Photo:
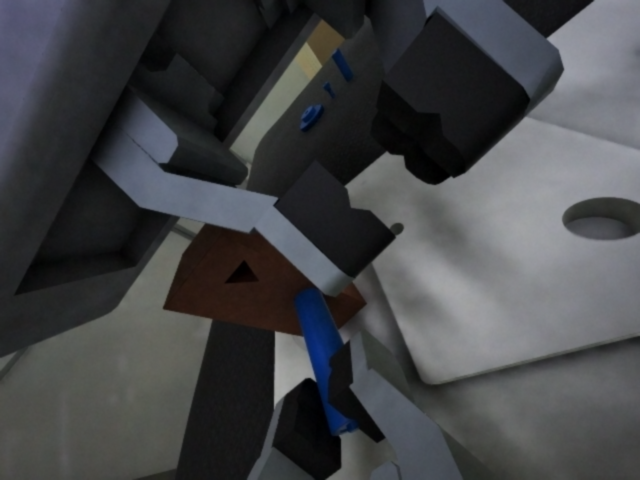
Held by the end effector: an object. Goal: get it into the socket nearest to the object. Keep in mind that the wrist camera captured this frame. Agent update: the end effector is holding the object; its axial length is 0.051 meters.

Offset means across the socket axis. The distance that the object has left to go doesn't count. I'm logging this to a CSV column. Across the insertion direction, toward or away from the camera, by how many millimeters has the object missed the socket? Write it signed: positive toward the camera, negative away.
4
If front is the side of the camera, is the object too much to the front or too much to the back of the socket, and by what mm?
Too much to the front, 4 mm.
